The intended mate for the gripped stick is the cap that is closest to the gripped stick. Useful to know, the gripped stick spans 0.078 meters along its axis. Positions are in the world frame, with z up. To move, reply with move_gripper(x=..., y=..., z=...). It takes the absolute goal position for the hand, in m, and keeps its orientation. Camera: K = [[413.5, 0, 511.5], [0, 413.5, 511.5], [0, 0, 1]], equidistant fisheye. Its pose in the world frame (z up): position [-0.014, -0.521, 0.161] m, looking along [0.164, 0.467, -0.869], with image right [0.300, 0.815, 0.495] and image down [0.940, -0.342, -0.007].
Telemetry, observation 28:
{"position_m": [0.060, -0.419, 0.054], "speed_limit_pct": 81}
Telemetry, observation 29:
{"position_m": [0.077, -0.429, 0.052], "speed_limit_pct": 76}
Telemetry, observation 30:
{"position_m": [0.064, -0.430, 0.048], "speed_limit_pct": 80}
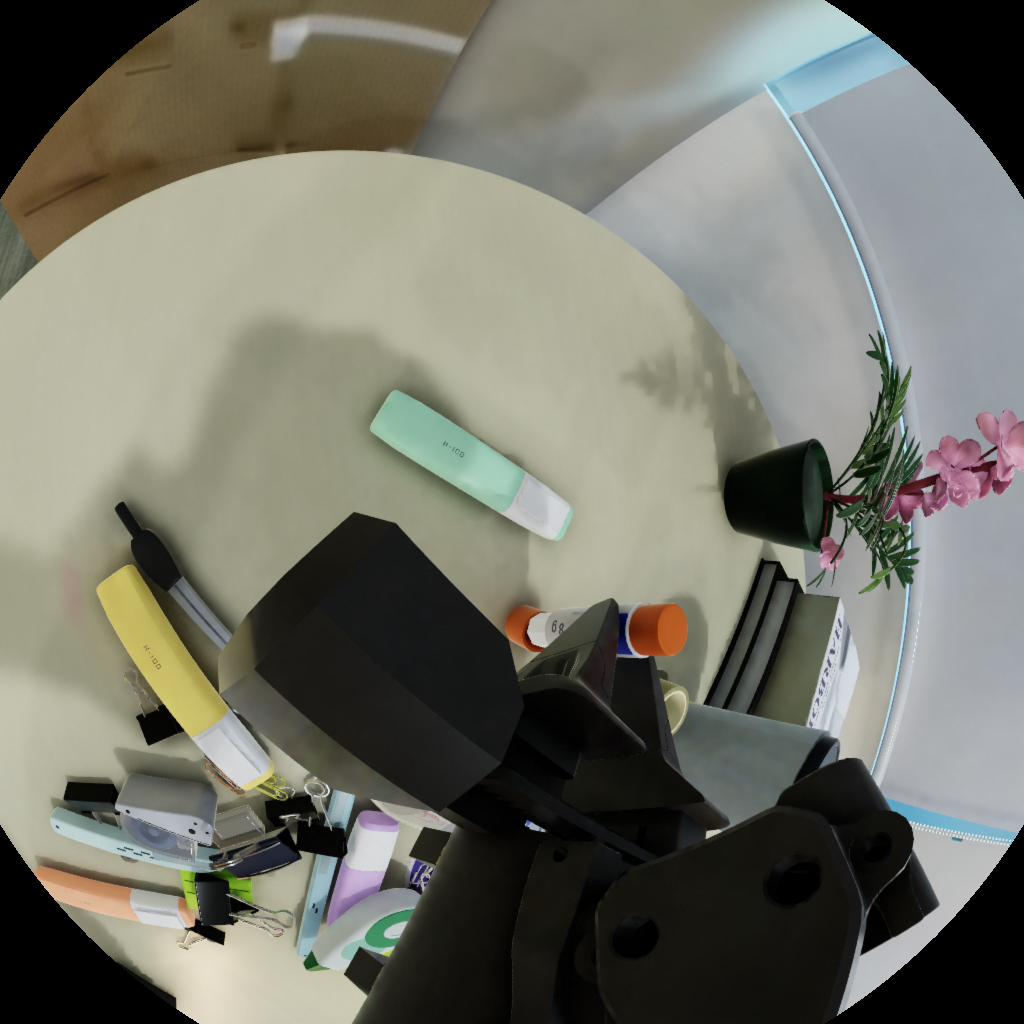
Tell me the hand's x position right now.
0.064 m
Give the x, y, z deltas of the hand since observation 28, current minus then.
[0.004, -0.011, -0.006]
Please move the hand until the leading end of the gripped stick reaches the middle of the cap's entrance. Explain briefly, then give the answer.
Now at [0.064, -0.430, 0.048]
Move by [0.004, 0.002, -0.006]
x: 0.064 + 0.004 = 0.068
y: -0.430 + 0.002 = -0.428
z: 0.048 - 0.006 = 0.042
Answer: move_gripper(x=0.068, y=-0.428, z=0.042)
